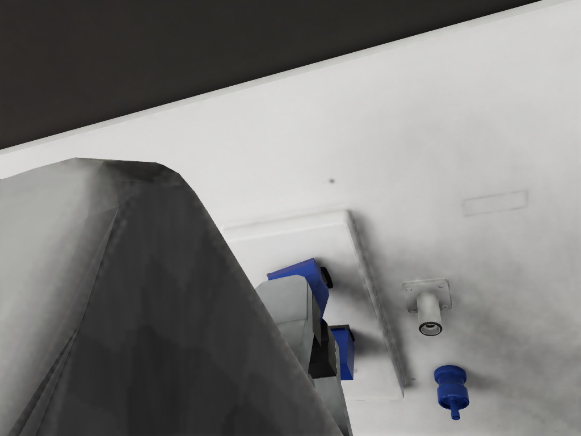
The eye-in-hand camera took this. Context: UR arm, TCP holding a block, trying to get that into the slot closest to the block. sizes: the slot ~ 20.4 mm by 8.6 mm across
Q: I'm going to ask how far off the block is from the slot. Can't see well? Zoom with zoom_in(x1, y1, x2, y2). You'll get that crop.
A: zoom_in(220, 200, 350, 330)
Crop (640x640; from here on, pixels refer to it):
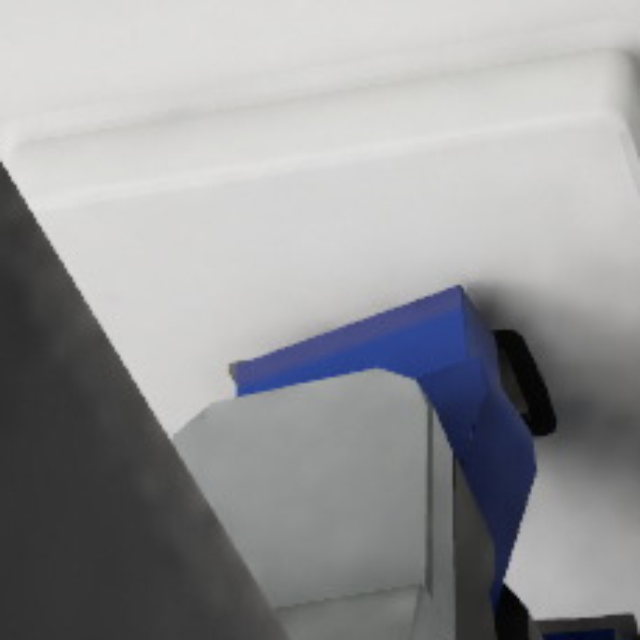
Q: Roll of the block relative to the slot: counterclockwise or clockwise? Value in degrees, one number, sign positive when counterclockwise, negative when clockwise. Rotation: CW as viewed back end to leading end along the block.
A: +7
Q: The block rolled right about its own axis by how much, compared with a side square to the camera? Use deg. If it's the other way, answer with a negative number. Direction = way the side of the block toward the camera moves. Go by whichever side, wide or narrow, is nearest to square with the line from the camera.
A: -23
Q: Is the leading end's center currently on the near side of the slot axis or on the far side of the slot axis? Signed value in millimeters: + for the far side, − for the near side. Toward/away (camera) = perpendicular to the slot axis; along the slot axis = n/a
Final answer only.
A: -8.0
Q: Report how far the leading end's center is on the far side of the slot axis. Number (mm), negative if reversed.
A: -8.0
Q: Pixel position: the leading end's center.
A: (365, 351)
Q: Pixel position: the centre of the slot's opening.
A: (395, 398)
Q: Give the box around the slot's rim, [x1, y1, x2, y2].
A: [257, 346, 534, 447]
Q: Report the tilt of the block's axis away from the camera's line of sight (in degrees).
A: 47
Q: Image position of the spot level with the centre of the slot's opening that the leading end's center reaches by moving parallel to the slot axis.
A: (370, 322)
